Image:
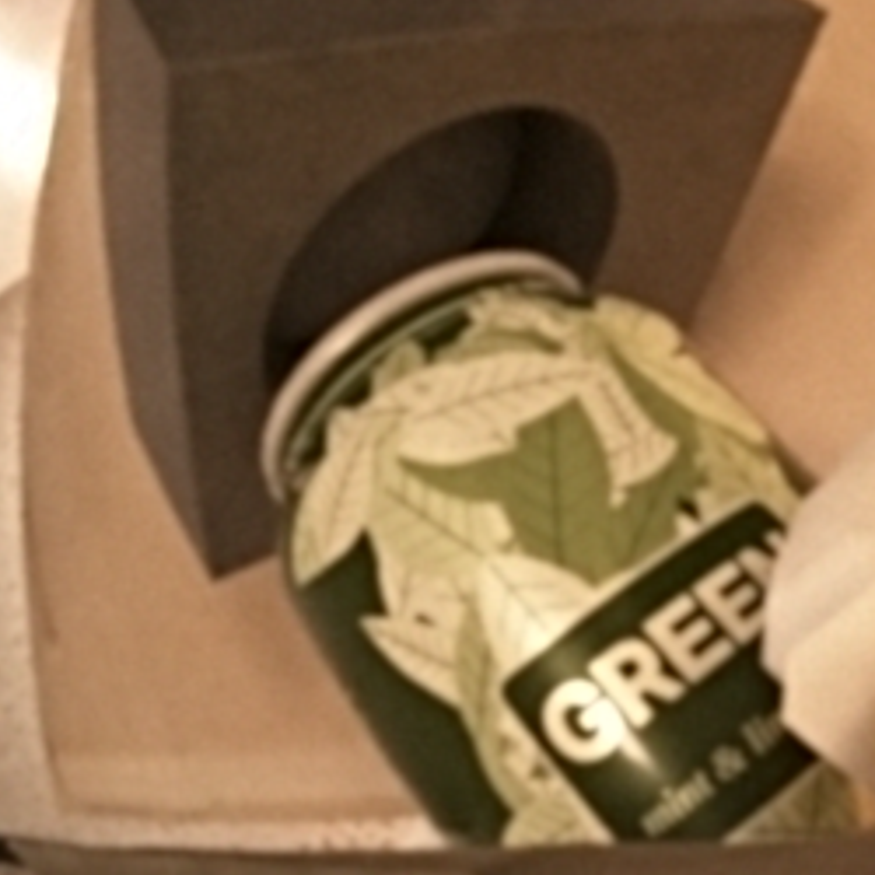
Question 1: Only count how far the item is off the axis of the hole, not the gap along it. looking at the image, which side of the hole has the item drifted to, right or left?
left
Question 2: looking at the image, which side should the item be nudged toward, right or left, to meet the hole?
right
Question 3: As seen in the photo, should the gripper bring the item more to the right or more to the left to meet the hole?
It should bring it more to the right.
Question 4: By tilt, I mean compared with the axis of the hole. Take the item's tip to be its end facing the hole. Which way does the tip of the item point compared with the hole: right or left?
Right
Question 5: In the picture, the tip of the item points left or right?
right
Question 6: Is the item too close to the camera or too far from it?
Too close
